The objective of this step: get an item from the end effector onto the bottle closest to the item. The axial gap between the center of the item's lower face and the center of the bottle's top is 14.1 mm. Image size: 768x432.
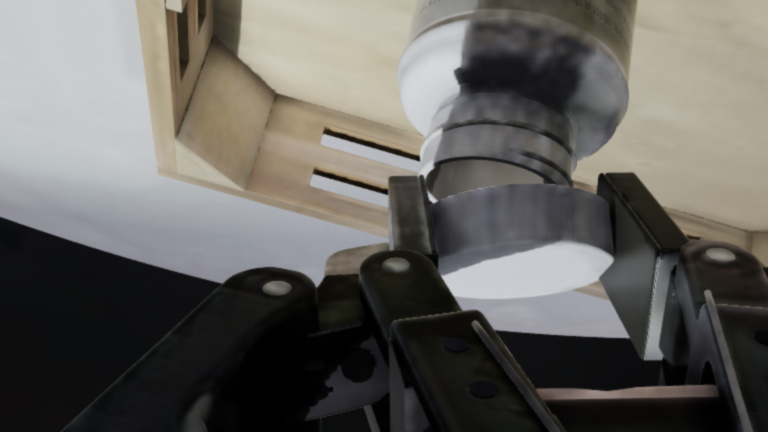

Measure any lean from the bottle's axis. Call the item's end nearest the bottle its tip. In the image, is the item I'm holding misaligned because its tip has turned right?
No
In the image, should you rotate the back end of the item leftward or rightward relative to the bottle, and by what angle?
Leftward, 13°
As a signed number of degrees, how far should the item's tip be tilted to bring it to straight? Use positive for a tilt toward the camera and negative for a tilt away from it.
-4°
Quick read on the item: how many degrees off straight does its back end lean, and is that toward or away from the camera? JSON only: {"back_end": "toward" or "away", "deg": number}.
{"back_end": "away", "deg": 4}
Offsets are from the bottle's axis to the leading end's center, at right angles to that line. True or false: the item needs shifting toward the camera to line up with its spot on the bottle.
False
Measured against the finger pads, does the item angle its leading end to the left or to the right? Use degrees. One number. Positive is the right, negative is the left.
0
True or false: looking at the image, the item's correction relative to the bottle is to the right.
False
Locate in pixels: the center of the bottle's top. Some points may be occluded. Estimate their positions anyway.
(491, 193)
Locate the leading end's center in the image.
(510, 220)
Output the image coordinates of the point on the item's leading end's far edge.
(502, 250)
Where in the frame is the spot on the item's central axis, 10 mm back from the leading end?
(514, 267)
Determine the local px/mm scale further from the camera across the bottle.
1.9
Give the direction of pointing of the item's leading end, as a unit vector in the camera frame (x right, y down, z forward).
[-0.03, -0.94, 0.35]
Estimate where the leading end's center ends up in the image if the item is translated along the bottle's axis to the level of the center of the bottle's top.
(520, 161)
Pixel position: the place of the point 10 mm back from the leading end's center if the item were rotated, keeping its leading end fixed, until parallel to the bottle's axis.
(503, 265)
